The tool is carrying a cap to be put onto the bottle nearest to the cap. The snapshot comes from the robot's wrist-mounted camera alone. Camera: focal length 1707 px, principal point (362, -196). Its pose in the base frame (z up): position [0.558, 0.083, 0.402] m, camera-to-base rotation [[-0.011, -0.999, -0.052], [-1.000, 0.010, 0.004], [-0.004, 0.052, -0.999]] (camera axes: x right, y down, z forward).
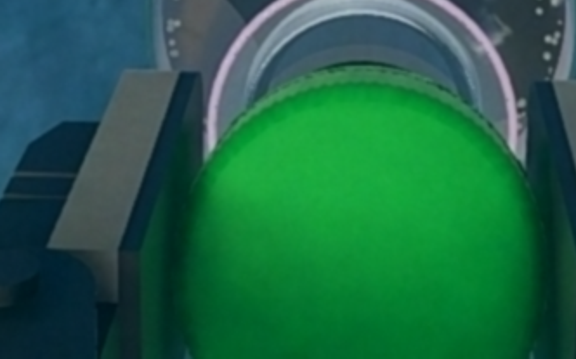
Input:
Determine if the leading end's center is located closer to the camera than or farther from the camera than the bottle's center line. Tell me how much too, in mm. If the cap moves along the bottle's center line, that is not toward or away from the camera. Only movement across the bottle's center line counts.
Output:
farther, 1.8 mm
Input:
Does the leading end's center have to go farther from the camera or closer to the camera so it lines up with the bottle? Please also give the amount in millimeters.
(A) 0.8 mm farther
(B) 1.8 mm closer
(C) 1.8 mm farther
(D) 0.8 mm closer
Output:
B
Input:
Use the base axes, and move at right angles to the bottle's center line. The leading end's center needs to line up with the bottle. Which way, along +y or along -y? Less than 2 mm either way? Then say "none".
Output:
none
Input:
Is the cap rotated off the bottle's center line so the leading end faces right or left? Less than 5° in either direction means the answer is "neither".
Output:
neither
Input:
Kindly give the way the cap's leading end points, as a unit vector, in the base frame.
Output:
[-0.15, -0.01, -0.99]
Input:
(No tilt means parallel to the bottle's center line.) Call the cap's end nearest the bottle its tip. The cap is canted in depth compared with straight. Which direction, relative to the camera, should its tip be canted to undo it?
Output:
Toward the camera
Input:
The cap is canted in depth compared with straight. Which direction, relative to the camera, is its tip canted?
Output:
Away from the camera
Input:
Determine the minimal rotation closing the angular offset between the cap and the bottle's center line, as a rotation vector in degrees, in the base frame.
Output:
[0, -9, 0]
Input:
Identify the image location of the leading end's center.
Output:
(362, 242)
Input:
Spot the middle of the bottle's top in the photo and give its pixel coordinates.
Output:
(361, 171)
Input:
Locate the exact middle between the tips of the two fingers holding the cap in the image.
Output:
(363, 205)
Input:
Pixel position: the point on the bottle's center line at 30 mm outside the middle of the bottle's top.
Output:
(359, 272)
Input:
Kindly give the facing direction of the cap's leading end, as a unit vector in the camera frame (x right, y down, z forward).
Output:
[0.01, 0.10, 1.00]
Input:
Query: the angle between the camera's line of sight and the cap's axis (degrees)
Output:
9°
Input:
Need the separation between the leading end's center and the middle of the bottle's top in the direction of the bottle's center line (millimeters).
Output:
16.3 mm
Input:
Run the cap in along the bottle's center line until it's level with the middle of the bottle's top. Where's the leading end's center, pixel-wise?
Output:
(362, 190)
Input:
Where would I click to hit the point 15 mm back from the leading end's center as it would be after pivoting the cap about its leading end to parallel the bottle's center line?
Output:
(361, 300)
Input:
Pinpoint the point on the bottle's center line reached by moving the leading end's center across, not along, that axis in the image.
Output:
(360, 221)
